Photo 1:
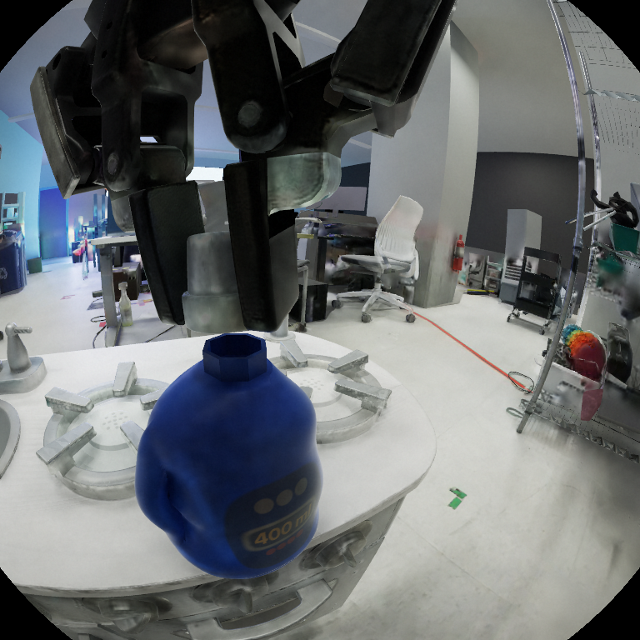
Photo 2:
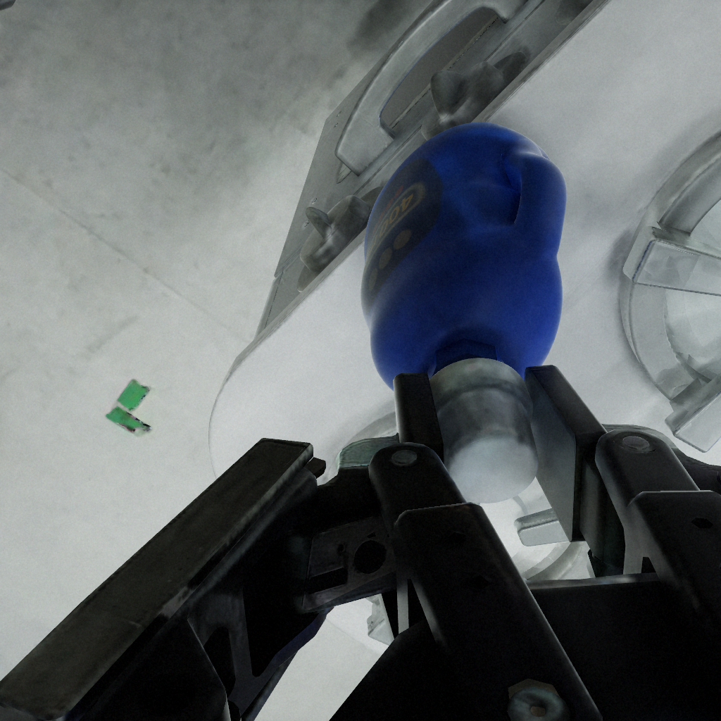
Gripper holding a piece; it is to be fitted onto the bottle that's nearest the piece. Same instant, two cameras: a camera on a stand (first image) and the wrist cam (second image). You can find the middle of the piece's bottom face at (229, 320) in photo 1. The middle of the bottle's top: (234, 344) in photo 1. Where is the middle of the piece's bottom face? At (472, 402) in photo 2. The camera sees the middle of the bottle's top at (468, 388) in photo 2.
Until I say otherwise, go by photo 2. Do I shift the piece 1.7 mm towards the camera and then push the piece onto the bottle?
Not yet. That move goes the wrong way. Swing the piece's rear end 6.0° left, pivoting on its leading end. Move the piece 1.7 mm away from the camera. Then guide it straight on.

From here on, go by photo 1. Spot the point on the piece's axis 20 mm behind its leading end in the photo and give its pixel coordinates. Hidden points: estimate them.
(222, 246)

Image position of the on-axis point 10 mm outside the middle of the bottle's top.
(234, 311)

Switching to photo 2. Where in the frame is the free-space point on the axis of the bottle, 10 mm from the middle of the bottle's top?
(471, 414)

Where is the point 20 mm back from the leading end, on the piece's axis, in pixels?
(489, 458)

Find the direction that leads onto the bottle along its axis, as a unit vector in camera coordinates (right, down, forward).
[0.06, -0.54, 0.84]

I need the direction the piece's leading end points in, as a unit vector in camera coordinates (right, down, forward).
[-0.05, -0.53, 0.85]

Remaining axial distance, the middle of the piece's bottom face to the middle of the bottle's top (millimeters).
8.0 mm

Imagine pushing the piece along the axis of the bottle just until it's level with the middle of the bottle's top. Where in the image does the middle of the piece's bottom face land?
(470, 382)

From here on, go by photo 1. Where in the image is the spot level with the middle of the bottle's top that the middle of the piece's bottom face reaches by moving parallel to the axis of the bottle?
(230, 346)
